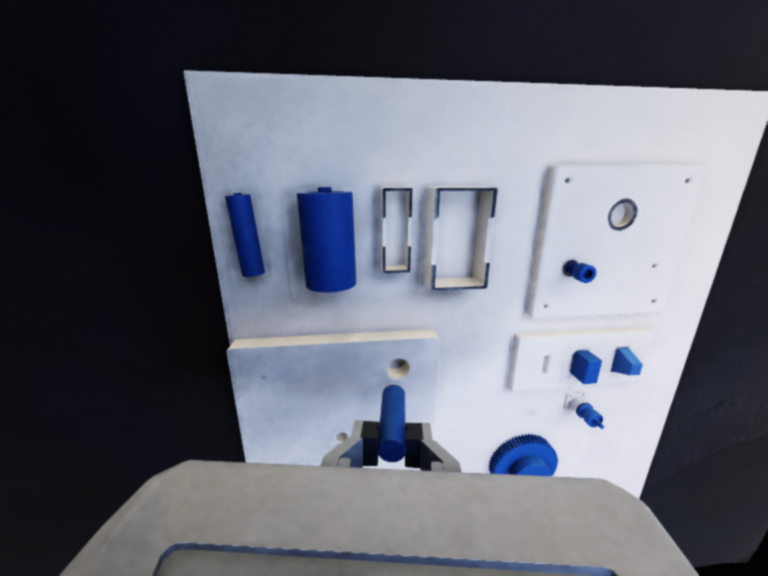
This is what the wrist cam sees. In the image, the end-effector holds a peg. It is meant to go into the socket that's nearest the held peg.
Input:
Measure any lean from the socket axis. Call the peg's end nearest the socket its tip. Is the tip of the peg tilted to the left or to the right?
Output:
The tip is tilted to the right.
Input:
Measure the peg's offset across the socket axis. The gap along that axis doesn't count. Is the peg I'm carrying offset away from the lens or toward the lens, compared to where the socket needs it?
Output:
It's offset away from the lens.
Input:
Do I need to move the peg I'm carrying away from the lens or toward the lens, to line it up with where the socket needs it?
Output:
I need to move it toward the lens.
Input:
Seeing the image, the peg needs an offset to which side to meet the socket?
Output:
The right
